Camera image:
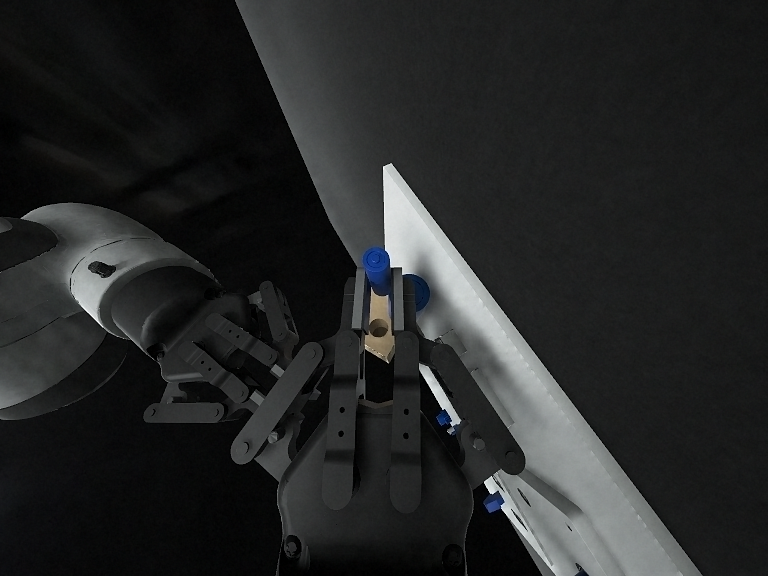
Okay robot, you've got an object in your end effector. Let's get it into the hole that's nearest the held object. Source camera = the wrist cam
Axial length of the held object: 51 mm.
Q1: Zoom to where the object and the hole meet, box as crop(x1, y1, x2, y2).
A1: crop(320, 210, 480, 370)
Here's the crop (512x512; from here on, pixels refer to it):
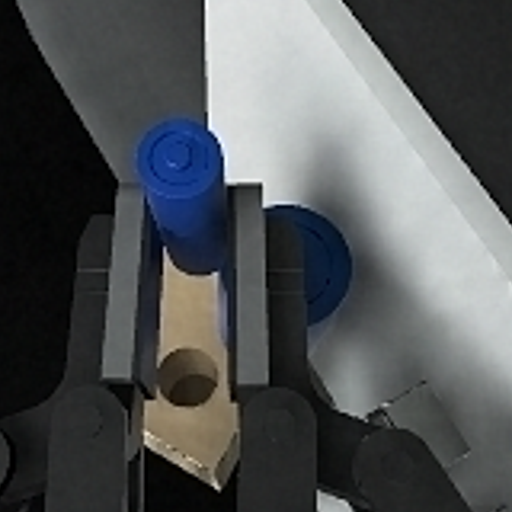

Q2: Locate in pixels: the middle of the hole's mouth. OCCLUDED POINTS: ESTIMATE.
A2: [187, 377]

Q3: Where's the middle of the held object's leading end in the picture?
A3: [198, 247]

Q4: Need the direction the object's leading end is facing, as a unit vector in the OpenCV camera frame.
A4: [0.06, 0.29, 0.96]

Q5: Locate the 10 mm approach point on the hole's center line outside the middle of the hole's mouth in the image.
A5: [184, 368]

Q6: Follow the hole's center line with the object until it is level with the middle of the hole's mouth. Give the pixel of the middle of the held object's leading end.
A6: [217, 351]

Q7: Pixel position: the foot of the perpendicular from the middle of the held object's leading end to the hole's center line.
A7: [155, 282]

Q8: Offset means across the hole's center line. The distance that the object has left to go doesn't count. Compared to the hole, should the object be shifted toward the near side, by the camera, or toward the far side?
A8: Toward the near side, 5.6 mm.

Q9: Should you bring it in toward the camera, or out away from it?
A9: In toward the camera

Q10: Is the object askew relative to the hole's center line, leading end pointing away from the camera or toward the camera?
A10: Away

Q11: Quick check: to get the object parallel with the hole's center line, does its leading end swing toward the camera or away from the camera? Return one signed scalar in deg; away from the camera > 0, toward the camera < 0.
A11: -9
